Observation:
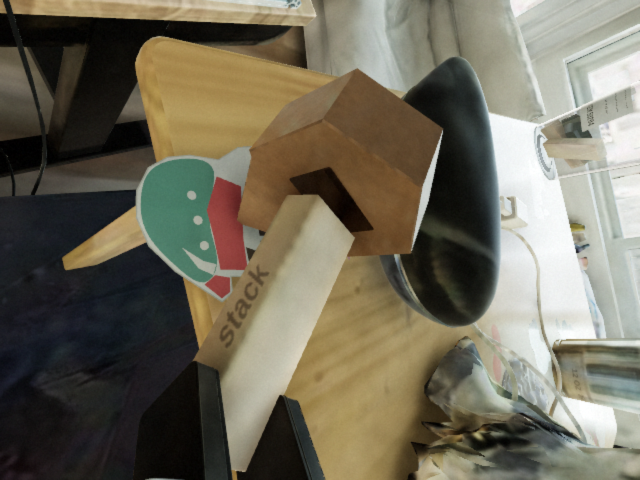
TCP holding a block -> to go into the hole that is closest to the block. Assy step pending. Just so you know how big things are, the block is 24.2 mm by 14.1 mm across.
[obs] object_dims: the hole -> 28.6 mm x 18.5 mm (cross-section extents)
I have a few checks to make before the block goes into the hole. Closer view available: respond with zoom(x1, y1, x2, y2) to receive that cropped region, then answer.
zoom(130, 80, 480, 430)
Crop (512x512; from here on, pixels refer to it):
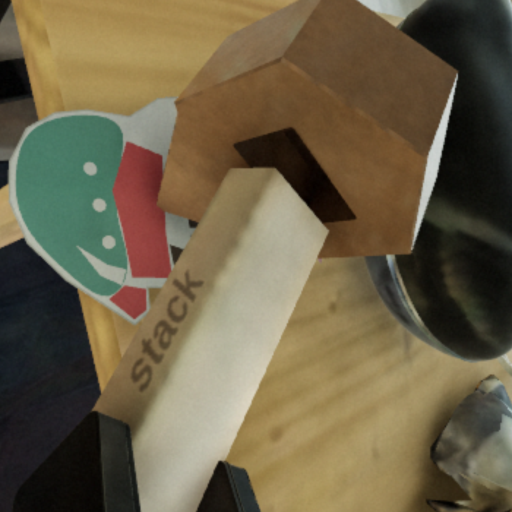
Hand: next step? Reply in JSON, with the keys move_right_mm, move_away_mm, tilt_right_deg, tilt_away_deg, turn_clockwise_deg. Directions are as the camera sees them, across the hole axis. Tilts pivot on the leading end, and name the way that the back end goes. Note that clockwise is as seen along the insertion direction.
{"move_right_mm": 0.9, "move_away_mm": -1.9, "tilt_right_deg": -1, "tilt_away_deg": -10, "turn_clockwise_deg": -6}
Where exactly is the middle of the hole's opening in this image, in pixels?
(295, 182)
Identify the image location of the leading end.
(281, 199)
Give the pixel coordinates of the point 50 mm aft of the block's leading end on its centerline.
(174, 409)
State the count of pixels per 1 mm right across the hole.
4.3
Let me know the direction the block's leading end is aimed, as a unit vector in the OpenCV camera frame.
[0.42, -0.84, 0.36]
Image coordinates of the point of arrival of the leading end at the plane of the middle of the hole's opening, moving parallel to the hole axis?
(289, 184)
